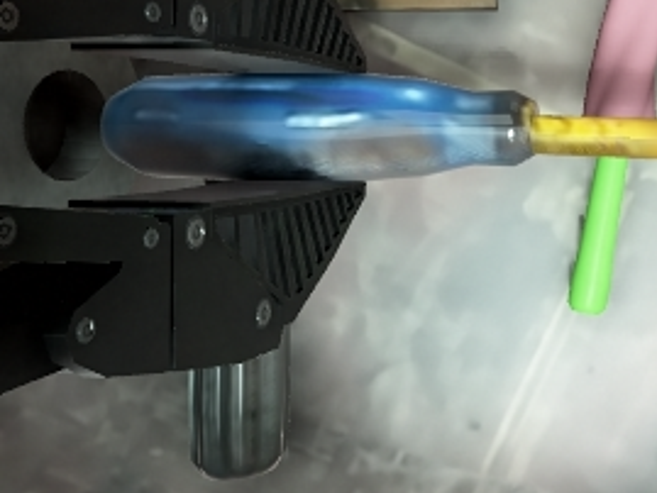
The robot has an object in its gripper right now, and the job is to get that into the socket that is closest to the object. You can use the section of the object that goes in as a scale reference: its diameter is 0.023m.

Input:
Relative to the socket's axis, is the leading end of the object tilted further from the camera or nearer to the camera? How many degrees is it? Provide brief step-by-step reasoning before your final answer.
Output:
If it were straight, the object would be seen about 52° from end-on
It's seen about 55° from end-on
Its back end leans 55 - 52 = 3° further from the camera, so its leading end points nearer to the camera
Final answer: 3° nearer
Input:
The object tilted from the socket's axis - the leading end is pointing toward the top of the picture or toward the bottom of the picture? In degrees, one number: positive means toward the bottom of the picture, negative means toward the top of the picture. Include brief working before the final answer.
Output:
Leading end at (118, 125)
50 mm back along its center line: (328, 129)
If it were straight, that would be at (324, 128)
The difference has a component of 0.7 px toward the bottom of the picture
At about 4.45 px/mm, that's 0.7 / 4.45 = 0.2 mm
Its back end leans asin(0.2 / 50) = 0° that way
Final answer: 0
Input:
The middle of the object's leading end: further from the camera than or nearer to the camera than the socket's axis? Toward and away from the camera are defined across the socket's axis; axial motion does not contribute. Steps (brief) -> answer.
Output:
Leading end at (118, 125), socket at (69, 125)
Gap along the axis ≈ 8.8 mm
Pushed straight in, it lands at (83, 125)
Its miss has a component of 14.3 px further from the camera
Scale that way ≈ 3.31 px/mm
Offset = 14.3 / 3.31 = 4.3 mm
Final answer: further
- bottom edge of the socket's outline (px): (68, 181)
